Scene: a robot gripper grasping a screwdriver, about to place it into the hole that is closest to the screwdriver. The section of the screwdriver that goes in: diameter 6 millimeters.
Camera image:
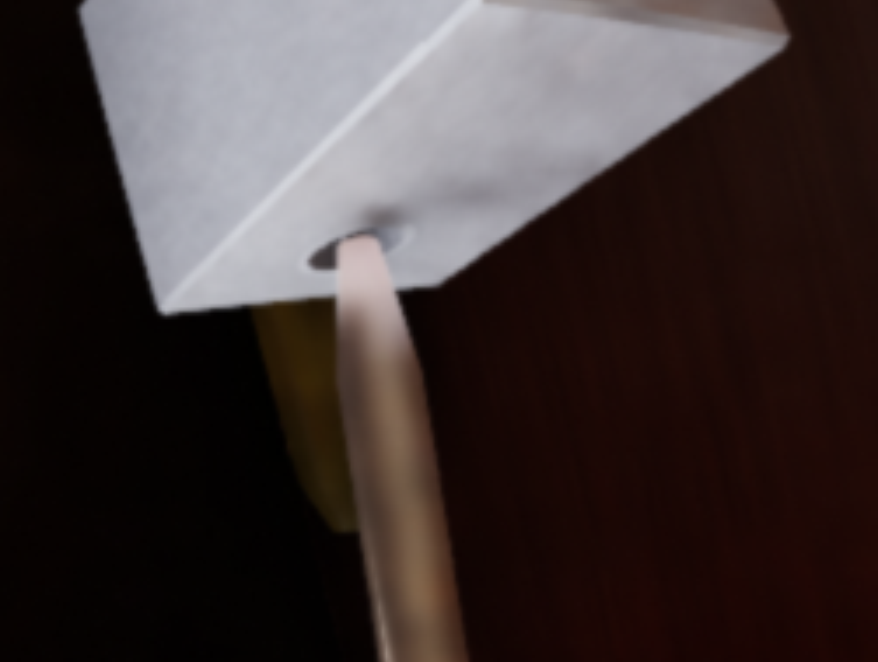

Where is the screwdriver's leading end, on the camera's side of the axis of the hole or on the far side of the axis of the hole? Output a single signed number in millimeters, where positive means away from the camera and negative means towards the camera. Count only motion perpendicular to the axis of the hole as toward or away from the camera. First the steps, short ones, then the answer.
Leading end at (357, 243), hole at (357, 248)
Gap along the axis ≈ 1.7 mm
Pushed straight in, it lands at (351, 222)
Its miss has a component of 26.9 px towards the camera
Scale that way ≈ 4.23 px/mm
Offset = 26.9 / 4.23 = 6.4 mm
Answer: -6.4

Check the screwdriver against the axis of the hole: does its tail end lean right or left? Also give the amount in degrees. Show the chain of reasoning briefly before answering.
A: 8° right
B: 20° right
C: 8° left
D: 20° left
Leading end at (357, 243)
20 mm back along its center line: (400, 515)
If it were straight, that would be at (442, 506)
The difference has a component of 42.2 px left
At about 14.4 px/mm, that's 42.2 / 14.4 = 2.9 mm
Its tail end leans asin(2.9 / 20) = 8° that way, so its leading end points right
Answer: C

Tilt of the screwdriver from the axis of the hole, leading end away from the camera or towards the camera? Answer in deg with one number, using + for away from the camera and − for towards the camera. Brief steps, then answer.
If it were straight, the screwdriver would be seen about 72° from end-on
It's seen about 71° from end-on
Its tail end leans 72 - 71 = 1° towards the camera, so its leading end points away from the camera
Answer: +1
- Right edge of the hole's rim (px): (406, 233)
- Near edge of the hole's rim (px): (352, 233)
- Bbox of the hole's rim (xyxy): [308, 226, 406, 270]
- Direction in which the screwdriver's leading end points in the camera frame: [-0.15, -0.98, 0.15]
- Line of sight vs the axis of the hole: 72°
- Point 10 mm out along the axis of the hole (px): (395, 367)
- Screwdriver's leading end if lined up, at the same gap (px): (363, 268)
